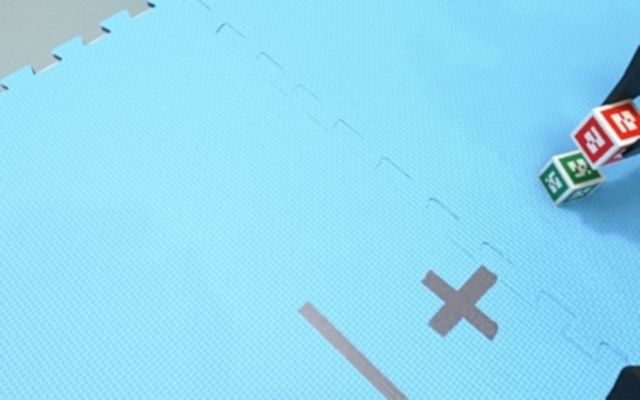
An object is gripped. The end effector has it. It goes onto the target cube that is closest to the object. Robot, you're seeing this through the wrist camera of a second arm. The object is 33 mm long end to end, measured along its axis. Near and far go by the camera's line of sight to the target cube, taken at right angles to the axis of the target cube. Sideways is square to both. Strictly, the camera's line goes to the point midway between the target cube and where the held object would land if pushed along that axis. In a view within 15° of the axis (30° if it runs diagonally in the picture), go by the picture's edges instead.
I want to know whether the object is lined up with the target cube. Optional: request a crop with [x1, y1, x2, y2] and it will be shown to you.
[500, 90, 640, 230]
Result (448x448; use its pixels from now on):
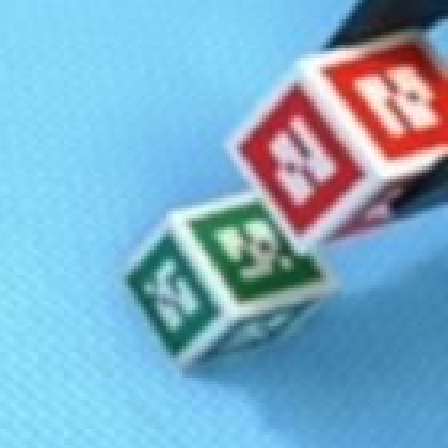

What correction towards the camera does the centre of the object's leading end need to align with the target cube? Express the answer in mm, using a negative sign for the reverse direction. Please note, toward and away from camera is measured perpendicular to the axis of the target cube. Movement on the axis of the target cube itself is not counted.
-7.9

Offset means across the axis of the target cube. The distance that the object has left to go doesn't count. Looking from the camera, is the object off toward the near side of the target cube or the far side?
Near side

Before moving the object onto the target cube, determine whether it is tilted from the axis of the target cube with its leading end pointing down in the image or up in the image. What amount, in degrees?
up, 1°

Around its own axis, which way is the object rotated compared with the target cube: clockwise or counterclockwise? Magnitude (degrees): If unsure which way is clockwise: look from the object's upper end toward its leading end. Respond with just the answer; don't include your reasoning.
counterclockwise, 1°

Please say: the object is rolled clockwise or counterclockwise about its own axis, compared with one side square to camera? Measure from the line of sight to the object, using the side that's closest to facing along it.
clockwise
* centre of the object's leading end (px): (317, 182)
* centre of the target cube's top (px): (254, 249)
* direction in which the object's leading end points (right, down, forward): [-0.05, 0.45, 0.89]
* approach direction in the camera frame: [-0.04, 0.46, 0.89]
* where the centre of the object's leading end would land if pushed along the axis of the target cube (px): (235, 264)
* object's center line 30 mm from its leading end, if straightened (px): (393, 107)
